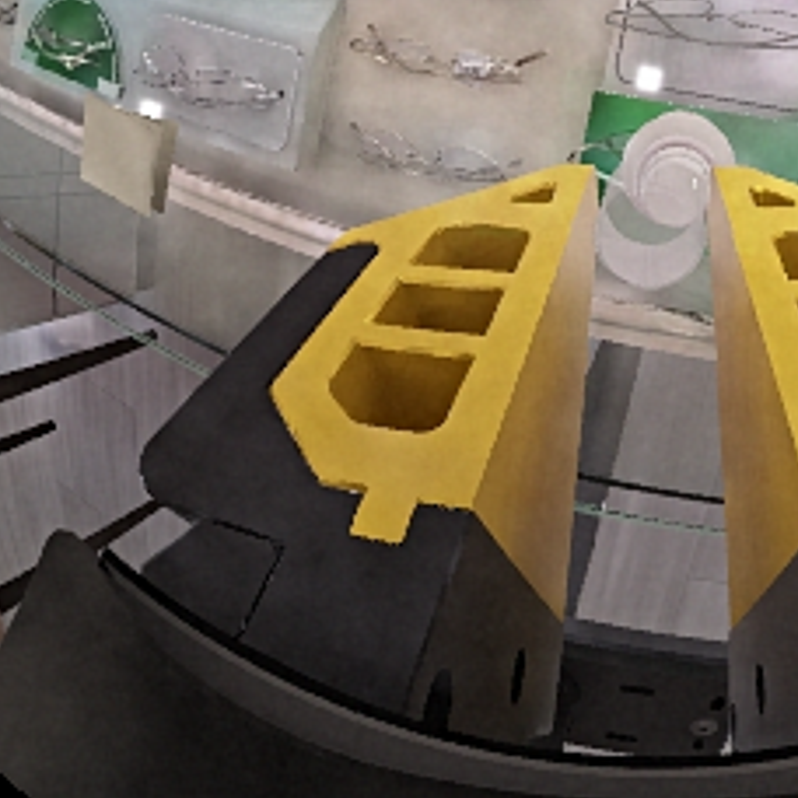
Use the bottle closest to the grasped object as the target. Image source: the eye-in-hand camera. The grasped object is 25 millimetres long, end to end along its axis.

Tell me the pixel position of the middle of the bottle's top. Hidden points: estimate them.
(675, 195)

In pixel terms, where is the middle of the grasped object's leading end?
(651, 200)

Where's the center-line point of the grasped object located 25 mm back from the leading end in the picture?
(649, 239)

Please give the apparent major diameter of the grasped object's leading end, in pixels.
94 px

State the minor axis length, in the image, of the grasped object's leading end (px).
90 px

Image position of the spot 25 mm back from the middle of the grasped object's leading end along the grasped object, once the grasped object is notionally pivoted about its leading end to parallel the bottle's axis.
(639, 224)

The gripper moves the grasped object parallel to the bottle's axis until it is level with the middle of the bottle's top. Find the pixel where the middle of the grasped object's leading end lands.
(654, 194)

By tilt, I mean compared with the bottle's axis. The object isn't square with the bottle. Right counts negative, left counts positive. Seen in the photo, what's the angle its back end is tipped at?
-3°

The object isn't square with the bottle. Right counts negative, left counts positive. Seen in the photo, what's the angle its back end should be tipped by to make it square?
3°

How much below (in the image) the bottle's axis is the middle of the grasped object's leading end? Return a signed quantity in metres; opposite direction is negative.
-0.0001

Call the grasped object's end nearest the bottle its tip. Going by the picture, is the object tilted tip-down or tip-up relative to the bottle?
tip-up

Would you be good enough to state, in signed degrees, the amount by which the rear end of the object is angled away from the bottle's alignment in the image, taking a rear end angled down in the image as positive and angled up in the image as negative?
+5°

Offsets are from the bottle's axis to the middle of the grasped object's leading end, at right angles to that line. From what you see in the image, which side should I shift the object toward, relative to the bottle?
The right

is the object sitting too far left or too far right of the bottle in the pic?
too far left
